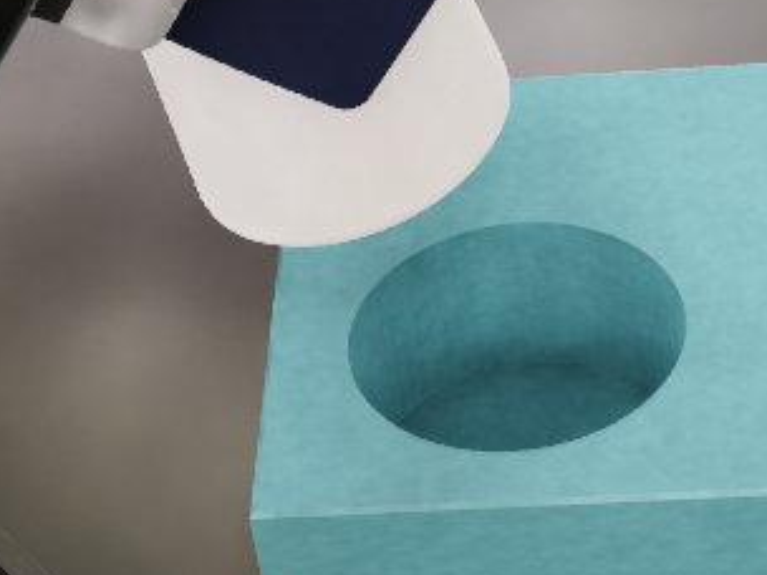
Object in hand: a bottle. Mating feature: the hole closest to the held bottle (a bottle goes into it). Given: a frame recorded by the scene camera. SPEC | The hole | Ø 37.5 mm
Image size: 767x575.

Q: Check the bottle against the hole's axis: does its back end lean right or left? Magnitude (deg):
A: left, 12 degrees
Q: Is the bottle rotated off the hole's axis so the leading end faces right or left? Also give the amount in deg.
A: right, 12 degrees
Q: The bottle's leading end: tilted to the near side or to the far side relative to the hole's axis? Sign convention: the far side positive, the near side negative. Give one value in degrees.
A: -2
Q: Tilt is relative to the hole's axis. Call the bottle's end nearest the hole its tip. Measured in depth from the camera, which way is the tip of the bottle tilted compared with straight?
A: Toward the camera
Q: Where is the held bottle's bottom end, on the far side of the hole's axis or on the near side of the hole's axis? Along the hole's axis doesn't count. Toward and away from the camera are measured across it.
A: near side
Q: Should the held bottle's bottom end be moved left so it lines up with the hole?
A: no
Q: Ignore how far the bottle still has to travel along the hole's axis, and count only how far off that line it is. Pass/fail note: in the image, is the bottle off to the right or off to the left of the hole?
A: Off to the left
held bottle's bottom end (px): [356, 140]
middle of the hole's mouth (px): [516, 333]
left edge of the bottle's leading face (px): [203, 190]
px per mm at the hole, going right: 9.1
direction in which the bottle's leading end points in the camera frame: [0.33, 0.68, 0.66]
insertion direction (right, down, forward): [0.13, 0.70, 0.70]
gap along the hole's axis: 32.1 mm
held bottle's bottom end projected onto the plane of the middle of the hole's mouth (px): [392, 366]
